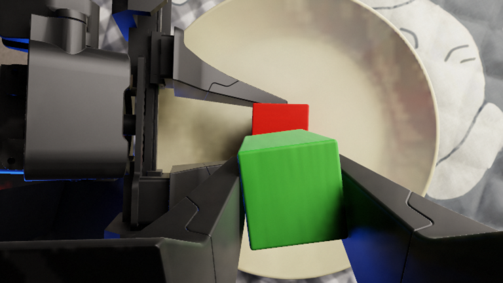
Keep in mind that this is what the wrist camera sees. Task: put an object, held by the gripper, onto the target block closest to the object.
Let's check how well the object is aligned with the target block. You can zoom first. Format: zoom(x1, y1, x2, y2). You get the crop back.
zoom(190, 90, 380, 280)
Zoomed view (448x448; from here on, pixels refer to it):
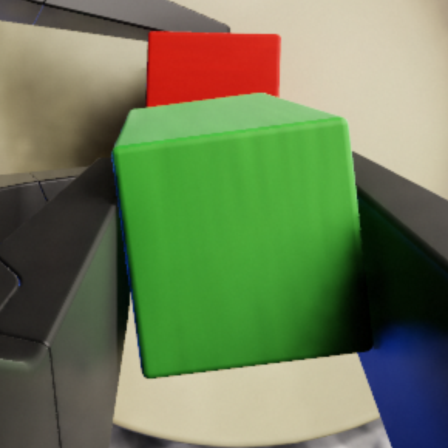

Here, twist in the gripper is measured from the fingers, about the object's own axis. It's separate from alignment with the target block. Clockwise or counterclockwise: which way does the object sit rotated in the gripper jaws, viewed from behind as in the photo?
Counterclockwise

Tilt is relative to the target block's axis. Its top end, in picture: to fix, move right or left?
left

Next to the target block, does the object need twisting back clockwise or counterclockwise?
clockwise

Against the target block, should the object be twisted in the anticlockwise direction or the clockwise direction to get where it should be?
clockwise

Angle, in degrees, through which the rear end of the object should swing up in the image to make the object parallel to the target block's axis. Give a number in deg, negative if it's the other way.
5

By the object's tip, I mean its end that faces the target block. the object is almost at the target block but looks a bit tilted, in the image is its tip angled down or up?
its tip is angled up.

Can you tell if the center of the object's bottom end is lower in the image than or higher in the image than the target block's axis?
Lower

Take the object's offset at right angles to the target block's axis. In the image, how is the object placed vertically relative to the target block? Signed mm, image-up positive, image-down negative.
-15 mm

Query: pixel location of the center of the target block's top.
(211, 99)

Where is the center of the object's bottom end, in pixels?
(205, 169)

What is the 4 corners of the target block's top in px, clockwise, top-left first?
(146, 30), (281, 32), (277, 169), (142, 164)

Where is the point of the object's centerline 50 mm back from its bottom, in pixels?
(229, 220)

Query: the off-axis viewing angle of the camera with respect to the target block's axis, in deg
3°

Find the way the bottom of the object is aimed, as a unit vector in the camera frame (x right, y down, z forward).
[0.01, -0.08, 1.00]

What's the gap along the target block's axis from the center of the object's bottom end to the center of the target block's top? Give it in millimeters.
Hard to tell when looking along the axis: roughly 23 to 42 mm. A look from the side would settle it.

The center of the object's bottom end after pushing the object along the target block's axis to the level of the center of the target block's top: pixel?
(209, 162)

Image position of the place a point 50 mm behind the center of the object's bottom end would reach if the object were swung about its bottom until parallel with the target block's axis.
(191, 190)
